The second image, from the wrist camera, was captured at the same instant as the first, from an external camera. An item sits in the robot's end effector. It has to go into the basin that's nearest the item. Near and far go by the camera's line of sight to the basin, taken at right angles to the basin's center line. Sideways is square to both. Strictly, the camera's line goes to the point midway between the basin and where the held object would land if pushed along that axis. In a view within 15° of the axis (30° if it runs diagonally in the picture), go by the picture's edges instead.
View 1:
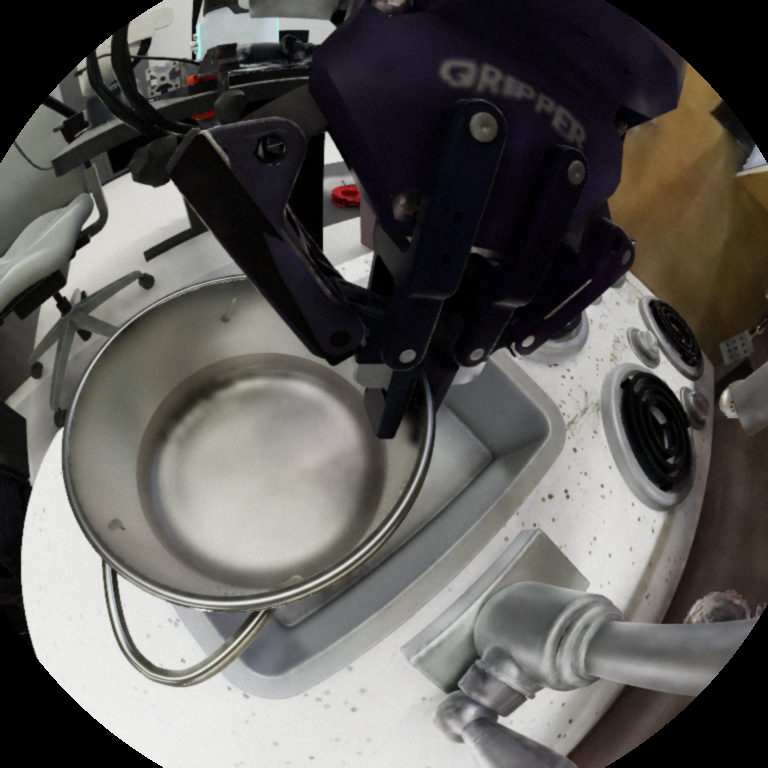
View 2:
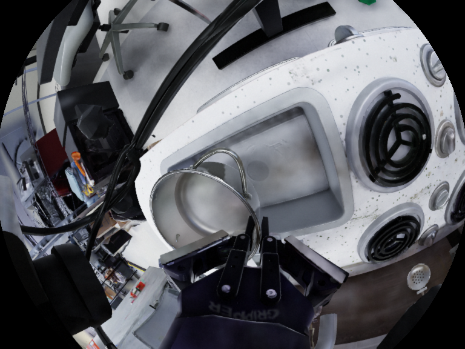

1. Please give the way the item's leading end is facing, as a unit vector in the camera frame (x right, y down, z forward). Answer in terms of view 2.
[0.26, -0.33, 0.91]

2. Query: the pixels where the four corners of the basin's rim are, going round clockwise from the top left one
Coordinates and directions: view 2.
[163, 170], [311, 96], [345, 218], [214, 242]

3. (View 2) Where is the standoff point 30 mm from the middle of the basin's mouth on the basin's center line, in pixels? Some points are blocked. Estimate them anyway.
[242, 208]

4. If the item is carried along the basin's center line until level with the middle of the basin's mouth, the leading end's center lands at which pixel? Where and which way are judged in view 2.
[220, 197]

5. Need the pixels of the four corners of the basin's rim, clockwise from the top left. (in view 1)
[120, 433], [398, 276], [557, 425], [260, 686]

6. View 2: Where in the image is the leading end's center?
[217, 201]

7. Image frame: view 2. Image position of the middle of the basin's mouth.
[248, 194]

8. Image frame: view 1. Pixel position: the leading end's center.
[259, 464]

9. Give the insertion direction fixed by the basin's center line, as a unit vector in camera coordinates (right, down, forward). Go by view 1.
[-0.13, 0.51, 0.85]

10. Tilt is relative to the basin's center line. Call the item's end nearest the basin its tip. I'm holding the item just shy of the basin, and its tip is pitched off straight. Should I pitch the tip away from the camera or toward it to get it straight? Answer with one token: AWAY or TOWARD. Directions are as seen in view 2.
TOWARD

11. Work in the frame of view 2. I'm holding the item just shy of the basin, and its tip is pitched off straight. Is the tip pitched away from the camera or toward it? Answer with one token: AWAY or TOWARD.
AWAY

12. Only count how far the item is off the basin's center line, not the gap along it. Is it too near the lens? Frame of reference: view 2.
No

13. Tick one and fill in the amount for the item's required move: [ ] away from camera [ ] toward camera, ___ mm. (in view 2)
Toward camera, 28.0 mm

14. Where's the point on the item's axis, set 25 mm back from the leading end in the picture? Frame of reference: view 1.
[248, 438]

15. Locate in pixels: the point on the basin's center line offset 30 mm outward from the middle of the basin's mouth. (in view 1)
[339, 415]

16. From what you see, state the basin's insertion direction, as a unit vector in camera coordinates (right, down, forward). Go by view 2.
[0.32, -0.46, 0.83]

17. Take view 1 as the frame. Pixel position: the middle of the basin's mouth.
[339, 439]

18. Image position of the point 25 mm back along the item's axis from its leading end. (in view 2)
[210, 211]

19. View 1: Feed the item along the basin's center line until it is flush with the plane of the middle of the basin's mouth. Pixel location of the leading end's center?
[265, 471]
